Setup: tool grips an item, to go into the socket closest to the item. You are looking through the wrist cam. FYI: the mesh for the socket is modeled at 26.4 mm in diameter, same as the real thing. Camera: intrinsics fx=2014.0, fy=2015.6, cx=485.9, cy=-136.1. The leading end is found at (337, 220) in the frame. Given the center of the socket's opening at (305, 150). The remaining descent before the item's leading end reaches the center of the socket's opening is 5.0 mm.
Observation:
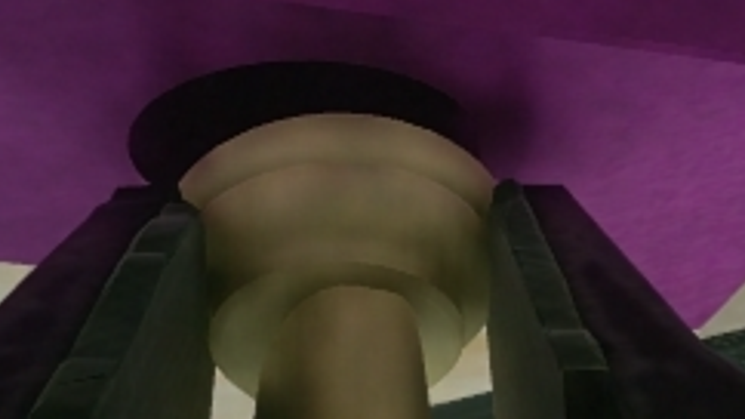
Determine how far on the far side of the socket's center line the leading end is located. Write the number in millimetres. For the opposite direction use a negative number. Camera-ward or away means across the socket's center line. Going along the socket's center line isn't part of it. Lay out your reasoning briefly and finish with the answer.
Leading end at (337, 220), socket at (305, 150)
Gap along the axis ≈ 5.0 mm
Pushed straight in, it lands at (338, 160)
Its miss has a component of 10.2 px to the far side
Scale that way ≈ 6.26 px/mm
Offset = 10.2 / 6.26 = 1.6 mm
=> 1.6
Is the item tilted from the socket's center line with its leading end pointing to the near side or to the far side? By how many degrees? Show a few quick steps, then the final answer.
If it were straight, the item would be seen about 64° from end-on
It's seen about 52° from end-on
Its tail end leans 64 - 52 = 12° to the near side, so its leading end points to the far side
=> Far side, 12 degrees
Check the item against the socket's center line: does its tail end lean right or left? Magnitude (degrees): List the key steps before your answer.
Leading end at (337, 220)
10 mm back along its center line: (337, 333)
If it were straight, that would be at (336, 348)
The difference has a component of 0.5 px right
At about 14.14 px/mm, that's 0.5 / 14.14 = 0.0 mm
Its tail end leans asin(0.0 / 10) = 0° that way
=> 0 degrees
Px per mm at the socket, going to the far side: 6.3
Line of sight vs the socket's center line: 62 degrees
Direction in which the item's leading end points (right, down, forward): [-0.05, -0.66, 0.75]
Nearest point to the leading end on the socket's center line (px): (304, 210)
